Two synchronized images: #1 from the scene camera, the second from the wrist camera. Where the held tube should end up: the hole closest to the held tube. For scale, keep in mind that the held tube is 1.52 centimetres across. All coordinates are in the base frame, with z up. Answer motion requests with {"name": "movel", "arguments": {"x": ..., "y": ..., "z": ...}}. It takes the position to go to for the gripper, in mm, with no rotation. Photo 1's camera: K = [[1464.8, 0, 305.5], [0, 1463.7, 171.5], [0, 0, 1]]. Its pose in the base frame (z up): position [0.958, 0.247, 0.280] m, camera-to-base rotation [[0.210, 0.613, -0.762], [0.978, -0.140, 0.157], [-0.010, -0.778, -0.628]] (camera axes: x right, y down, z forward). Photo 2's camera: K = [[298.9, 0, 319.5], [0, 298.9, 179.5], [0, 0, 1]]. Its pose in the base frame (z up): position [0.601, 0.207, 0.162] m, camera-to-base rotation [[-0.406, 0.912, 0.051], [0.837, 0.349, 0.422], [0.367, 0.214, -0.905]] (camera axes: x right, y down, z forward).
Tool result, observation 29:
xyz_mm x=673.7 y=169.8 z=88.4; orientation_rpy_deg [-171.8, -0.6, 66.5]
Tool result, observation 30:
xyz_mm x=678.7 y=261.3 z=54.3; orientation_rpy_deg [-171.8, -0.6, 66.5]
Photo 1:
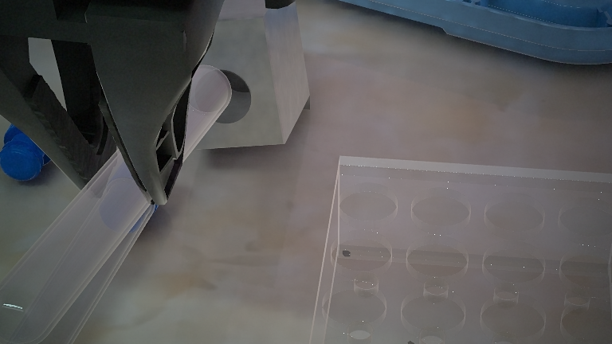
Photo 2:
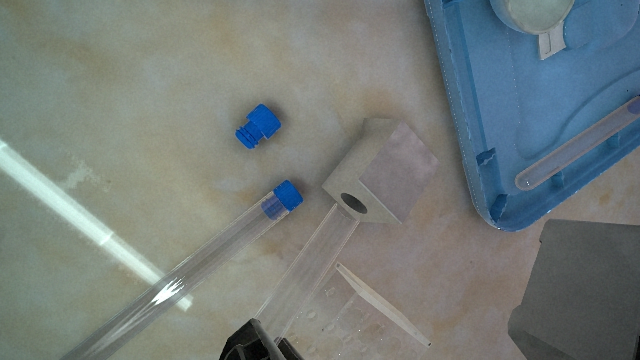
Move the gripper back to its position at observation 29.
{"name": "movel", "arguments": {"x": 673.7, "y": 169.8, "z": 88.4}}
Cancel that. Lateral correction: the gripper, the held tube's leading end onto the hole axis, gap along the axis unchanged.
{"name": "movel", "arguments": {"x": 681.0, "y": 263.7, "z": 49.6}}
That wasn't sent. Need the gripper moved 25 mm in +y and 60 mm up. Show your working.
Now at x=678.7 y=261.3 z=54.3
Move by x=0.0 y=25.0 z=60.0
x: 678.7 + 0.0 = 678.7
y: 261.3 + 25.0 = 286.3
z: 54.3 + 60.0 = 114.3
Final answer: {"name": "movel", "arguments": {"x": 678.7, "y": 286.3, "z": 114.3}}
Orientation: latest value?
[-171.8, -0.6, 66.5]
